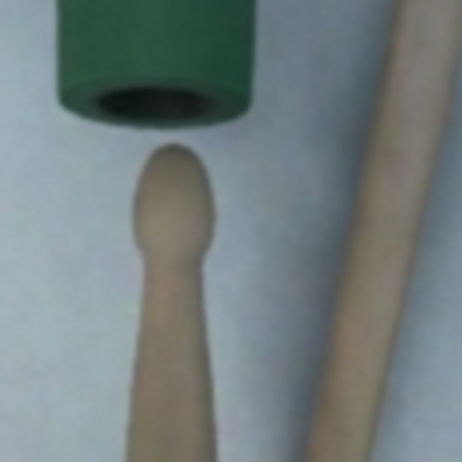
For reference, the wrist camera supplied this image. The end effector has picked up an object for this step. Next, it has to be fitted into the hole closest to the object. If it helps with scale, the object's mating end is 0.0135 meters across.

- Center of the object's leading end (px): (174, 147)
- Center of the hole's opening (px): (154, 105)
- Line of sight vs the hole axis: 76°
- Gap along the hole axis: 6.0 mm
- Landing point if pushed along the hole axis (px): (175, 105)

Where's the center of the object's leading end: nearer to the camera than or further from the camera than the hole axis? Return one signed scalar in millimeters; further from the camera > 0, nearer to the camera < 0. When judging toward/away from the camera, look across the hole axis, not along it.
0.1

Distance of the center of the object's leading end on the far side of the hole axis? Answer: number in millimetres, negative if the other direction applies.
0.1

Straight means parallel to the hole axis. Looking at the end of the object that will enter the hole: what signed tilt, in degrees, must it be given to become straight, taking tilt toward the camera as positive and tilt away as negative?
12°

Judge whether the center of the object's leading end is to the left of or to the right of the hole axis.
Right

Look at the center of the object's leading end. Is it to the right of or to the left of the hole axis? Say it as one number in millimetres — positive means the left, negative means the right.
-3.2
